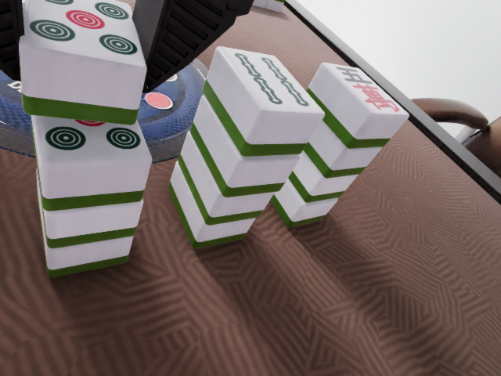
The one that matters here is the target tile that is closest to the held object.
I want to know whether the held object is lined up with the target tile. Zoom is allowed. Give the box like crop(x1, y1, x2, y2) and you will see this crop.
crop(10, 0, 240, 230)
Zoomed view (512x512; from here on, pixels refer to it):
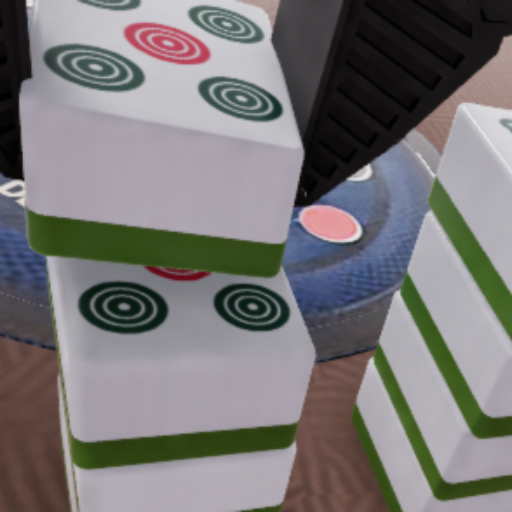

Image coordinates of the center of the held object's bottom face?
(158, 181)

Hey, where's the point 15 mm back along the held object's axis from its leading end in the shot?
(163, 103)

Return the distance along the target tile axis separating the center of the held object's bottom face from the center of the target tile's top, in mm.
4.1

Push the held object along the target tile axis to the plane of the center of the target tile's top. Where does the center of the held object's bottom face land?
(157, 201)

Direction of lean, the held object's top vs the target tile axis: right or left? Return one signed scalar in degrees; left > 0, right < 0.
-1

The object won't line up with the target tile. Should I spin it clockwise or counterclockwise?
Spin it 7° counterclockwise.

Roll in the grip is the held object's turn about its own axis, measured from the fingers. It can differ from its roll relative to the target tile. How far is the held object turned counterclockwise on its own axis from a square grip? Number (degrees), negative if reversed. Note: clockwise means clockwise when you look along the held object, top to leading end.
-5

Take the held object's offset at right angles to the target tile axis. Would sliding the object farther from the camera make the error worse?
Yes
